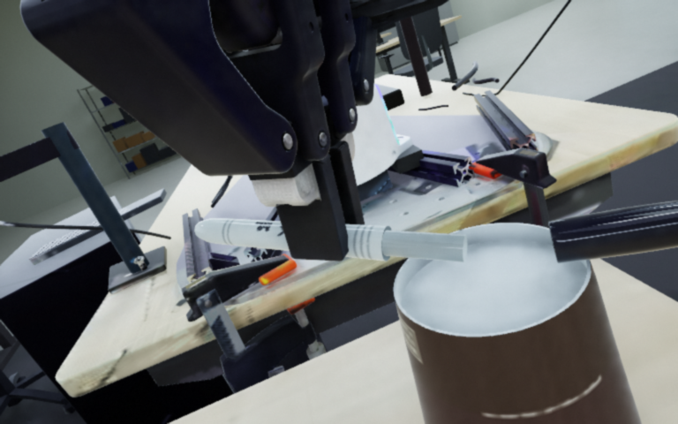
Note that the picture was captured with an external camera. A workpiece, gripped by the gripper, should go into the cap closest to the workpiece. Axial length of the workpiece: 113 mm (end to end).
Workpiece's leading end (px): [465, 248]
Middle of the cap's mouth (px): [552, 242]
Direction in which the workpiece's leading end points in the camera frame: [0.90, 0.04, -0.43]
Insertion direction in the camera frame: [0.89, -0.19, -0.42]
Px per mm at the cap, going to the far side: 0.0
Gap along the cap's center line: 25 mm
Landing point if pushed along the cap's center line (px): [551, 235]
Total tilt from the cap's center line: 13 degrees
